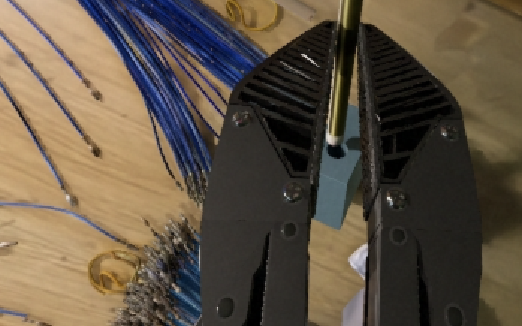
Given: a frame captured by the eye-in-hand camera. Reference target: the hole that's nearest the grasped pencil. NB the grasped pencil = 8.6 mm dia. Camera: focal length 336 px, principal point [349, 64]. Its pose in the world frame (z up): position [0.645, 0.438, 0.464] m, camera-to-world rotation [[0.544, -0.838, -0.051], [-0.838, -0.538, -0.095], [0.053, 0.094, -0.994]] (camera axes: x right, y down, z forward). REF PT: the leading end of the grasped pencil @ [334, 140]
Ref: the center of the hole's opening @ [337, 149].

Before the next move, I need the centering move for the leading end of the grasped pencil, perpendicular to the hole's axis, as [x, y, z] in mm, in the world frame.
[-0.1, -1.9, 1.5]
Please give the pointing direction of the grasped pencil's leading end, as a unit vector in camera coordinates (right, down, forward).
[-0.11, 0.81, 0.57]
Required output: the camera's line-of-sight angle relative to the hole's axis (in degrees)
37.2
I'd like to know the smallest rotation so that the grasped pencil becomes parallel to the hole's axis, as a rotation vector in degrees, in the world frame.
[1, -3, 0]
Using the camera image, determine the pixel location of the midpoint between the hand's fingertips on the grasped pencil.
[348, 28]
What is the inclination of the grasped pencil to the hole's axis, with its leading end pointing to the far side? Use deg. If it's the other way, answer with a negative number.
-3.6
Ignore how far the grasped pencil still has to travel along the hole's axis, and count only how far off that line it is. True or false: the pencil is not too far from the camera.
False
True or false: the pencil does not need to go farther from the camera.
True
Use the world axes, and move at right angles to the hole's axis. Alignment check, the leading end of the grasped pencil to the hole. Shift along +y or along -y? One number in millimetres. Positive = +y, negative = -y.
-1.9
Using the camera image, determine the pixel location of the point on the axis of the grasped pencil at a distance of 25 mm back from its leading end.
[339, 102]
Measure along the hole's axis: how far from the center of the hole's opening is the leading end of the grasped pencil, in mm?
5.0 mm
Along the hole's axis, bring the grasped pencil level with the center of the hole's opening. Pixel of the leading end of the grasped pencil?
[334, 146]
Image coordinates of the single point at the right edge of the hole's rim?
[347, 150]
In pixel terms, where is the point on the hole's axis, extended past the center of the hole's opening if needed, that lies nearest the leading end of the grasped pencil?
[337, 143]
